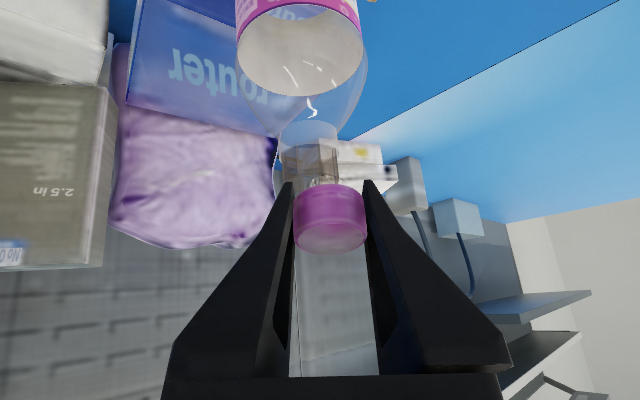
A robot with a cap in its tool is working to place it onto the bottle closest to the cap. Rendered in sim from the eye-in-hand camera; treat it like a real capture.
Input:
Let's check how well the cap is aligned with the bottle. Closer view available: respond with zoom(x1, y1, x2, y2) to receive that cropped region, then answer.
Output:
zoom(250, 140, 380, 270)
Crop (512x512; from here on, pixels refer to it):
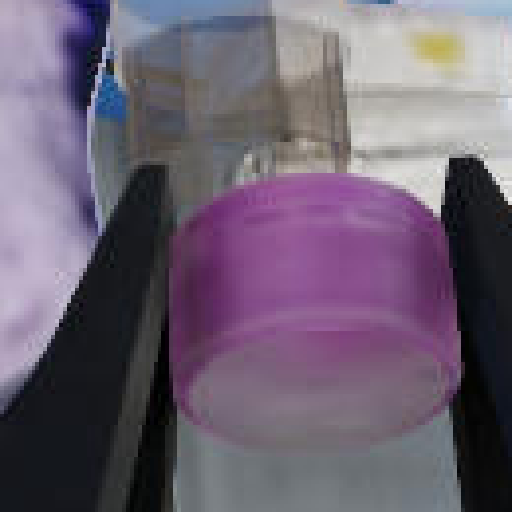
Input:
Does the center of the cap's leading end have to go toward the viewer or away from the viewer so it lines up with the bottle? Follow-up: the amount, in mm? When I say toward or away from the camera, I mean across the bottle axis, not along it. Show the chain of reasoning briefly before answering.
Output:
Leading end at x=307, y=256, bottle at x=242, y=169
Gap along the axis ≈ 9.4 mm
Pushed straight on, it lands at x=299, y=174
Its miss has a component of 10.0 px away from the viewer
Scale that way ≈ 3.02 px/mm
Offset = 10.0 / 3.02 = 3.3 mm
Final answer: 3.3 mm toward
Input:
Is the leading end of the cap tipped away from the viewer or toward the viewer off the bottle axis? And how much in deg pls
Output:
19 deg away
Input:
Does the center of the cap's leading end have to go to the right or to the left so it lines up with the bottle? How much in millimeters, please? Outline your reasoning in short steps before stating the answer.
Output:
Leading end at x=307, y=256, bottle at x=242, y=169
Gap along the axis ≈ 9.4 mm
Pushed straight on, it lands at x=299, y=174
Its miss has a component of 56.7 px to the right
Scale that way ≈ 9.22 px/mm
Offset = 56.7 / 9.22 = 6.1 mm
Final answer: 6.1 mm left
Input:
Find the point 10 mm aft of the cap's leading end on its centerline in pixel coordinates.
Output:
x=313, y=336
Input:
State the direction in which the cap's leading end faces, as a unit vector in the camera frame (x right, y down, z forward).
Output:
[-0.05, -0.82, 0.58]
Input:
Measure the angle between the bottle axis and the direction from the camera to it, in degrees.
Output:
71
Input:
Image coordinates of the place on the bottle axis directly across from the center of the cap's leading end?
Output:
x=249, y=253
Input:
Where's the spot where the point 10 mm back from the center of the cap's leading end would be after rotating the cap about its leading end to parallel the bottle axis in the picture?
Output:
x=316, y=347
